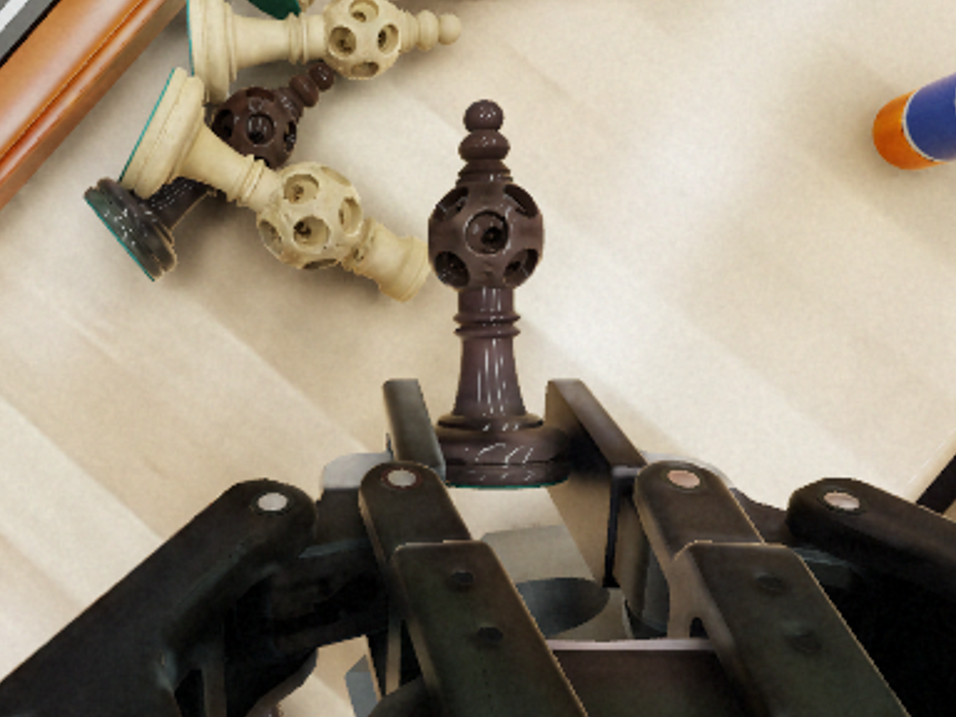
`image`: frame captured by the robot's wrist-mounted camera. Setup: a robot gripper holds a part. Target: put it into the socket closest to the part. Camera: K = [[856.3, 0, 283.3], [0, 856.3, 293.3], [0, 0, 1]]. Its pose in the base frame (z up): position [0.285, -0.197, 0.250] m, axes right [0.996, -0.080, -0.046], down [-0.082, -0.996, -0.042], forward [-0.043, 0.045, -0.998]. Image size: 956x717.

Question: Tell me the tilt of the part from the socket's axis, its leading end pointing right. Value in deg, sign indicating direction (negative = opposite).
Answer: -14
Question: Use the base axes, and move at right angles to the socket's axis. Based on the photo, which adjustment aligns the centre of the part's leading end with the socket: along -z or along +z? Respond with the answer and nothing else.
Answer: -z
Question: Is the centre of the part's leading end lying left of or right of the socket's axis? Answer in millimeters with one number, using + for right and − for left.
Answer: 0.1
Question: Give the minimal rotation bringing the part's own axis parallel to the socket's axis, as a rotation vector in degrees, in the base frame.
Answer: [0, 0, 14]
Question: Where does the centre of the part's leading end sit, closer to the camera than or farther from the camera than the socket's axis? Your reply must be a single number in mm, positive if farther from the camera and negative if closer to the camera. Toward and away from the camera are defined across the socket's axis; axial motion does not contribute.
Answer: -5.4
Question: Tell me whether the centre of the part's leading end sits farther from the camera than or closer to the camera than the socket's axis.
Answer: closer
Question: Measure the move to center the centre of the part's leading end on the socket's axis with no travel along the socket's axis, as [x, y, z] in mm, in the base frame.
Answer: [0.6, 0.1, -5.4]
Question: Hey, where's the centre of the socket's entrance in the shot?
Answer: [528, 608]
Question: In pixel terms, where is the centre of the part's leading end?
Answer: [490, 476]
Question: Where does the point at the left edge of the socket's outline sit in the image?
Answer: [450, 625]
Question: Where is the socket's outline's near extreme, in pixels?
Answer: [537, 639]
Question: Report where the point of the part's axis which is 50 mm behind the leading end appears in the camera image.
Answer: [480, 203]
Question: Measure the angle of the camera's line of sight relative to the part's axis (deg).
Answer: 80 deg
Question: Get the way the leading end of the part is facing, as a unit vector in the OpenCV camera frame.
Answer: [0.02, 1.00, -0.04]
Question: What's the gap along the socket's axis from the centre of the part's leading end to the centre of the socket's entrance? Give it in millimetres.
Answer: 26.6 mm
